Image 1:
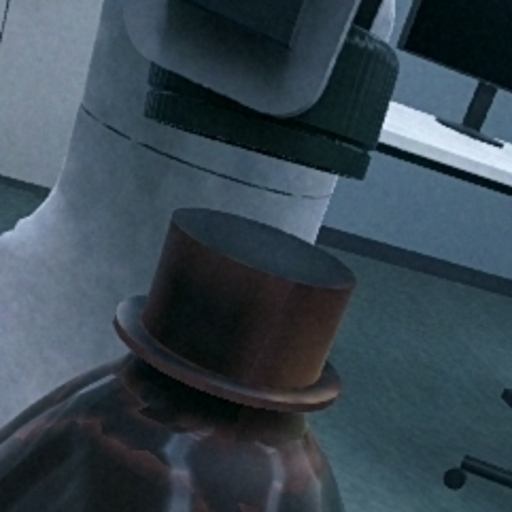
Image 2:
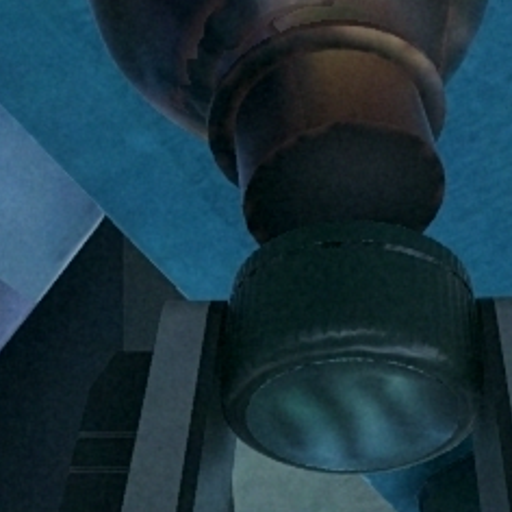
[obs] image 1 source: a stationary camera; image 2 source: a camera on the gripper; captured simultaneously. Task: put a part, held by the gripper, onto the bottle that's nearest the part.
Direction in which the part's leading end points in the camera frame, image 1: [-0.26, 0.92, 0.30]
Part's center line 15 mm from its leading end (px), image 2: [353, 411]
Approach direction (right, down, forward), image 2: [-0.17, -0.58, 0.80]
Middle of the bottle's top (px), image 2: [345, 199]
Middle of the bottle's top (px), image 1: [266, 246]
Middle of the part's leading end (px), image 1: [254, 150]
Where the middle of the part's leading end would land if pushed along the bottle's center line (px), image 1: [227, 229]
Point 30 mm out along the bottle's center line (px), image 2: [392, 406]
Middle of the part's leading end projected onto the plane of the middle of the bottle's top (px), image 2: [338, 231]

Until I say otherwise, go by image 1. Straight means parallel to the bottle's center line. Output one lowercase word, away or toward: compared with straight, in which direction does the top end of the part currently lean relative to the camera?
away

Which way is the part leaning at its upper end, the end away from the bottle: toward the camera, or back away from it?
Back away from it

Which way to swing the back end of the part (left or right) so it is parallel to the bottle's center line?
Right

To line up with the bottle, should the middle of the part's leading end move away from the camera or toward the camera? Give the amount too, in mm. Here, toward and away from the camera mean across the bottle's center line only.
Toward, 1.5 mm

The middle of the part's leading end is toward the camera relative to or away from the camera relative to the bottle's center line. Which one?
Away
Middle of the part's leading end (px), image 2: [352, 295]
